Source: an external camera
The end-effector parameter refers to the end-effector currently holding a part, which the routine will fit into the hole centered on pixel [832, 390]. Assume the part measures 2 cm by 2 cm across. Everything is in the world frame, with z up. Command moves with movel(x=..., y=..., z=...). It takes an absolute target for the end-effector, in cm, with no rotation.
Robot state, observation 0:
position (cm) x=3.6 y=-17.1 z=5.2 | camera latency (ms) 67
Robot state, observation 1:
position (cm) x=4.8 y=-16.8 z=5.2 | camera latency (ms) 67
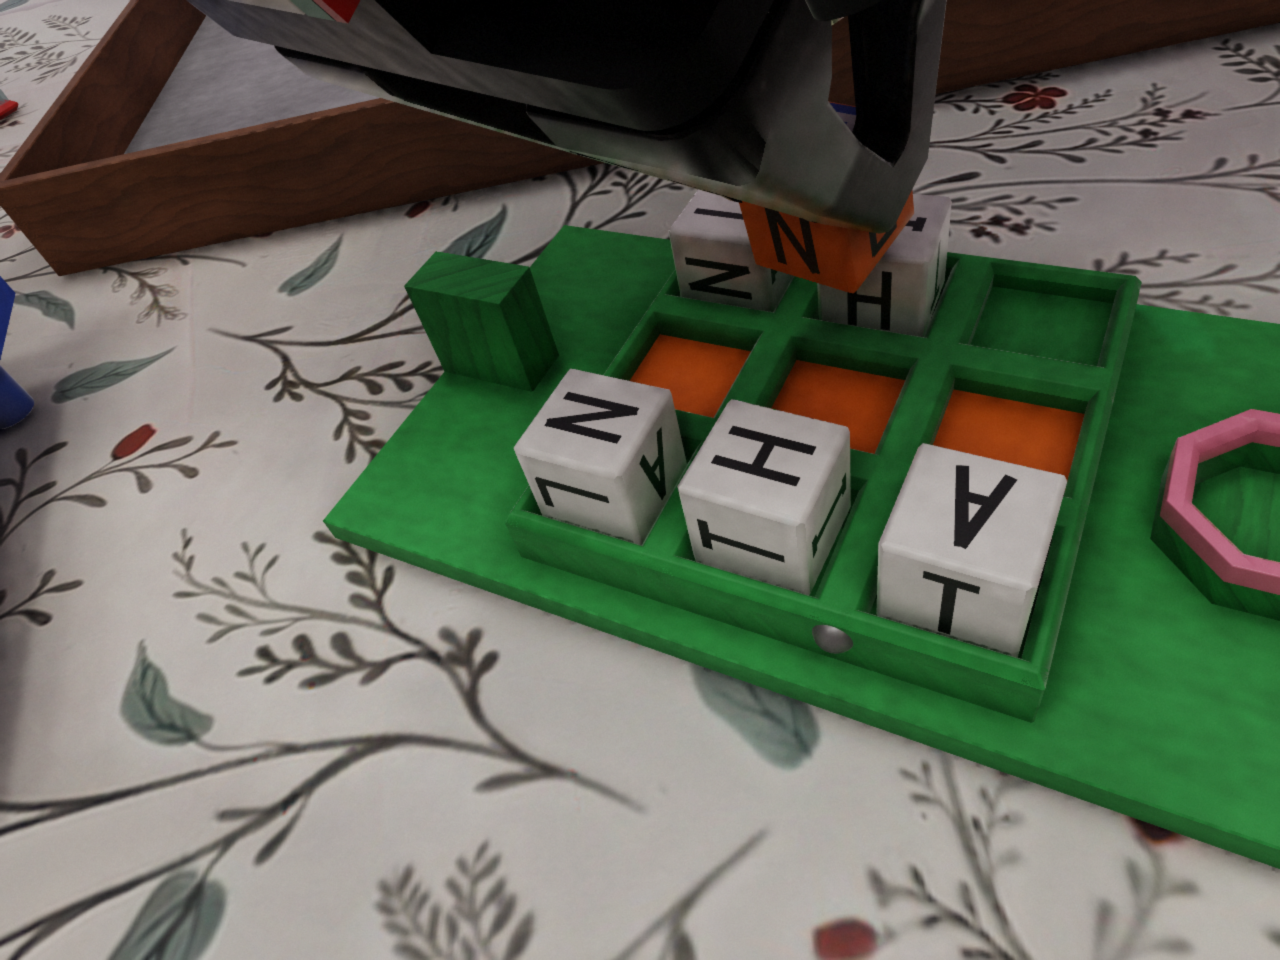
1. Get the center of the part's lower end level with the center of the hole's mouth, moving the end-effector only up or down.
movel(x=4.8, y=-16.8, z=3.1)
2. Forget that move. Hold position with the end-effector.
movel(x=4.8, y=-16.8, z=5.2)
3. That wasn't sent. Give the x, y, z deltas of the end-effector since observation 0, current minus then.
x=1.2 y=0.3 z=0.0
